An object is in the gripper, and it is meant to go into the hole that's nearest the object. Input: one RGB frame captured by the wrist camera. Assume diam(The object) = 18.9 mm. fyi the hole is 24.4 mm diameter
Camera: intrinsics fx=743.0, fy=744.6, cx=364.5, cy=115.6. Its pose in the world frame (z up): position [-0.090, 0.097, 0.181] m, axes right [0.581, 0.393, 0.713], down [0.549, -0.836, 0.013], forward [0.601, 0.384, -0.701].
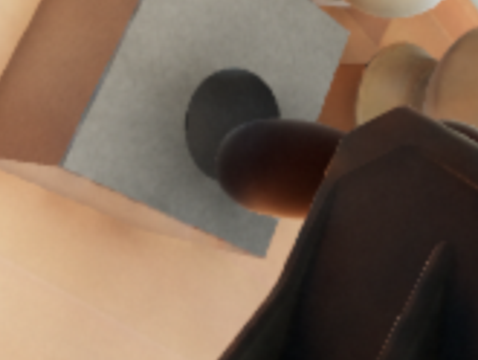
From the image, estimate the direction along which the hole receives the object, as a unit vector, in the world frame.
[0.00, 0.00, -1.00]
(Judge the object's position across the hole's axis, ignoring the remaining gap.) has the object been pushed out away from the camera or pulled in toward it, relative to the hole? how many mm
pushed out away from the camera, 2.4 mm
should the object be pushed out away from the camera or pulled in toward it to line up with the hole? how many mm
pulled in toward the camera, 2.4 mm
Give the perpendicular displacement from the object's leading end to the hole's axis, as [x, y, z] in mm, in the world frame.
[-5.8, 5.6, 0.0]
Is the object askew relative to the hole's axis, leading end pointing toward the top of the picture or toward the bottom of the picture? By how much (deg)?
0°
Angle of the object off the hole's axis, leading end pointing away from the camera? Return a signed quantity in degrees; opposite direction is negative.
+13
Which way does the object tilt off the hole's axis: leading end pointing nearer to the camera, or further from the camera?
Further
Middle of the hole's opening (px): (235, 126)
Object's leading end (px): (252, 164)
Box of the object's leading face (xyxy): [213, 123, 289, 205]
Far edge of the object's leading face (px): (289, 166)
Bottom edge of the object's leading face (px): (249, 205)
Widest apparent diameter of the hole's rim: 117 px
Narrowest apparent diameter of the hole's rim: 96 px
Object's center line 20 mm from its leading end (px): (296, 169)
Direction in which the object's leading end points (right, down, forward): [-0.53, 0.01, 0.85]
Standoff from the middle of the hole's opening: 3.6 mm
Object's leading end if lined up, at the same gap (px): (245, 126)
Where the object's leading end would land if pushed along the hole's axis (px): (241, 163)
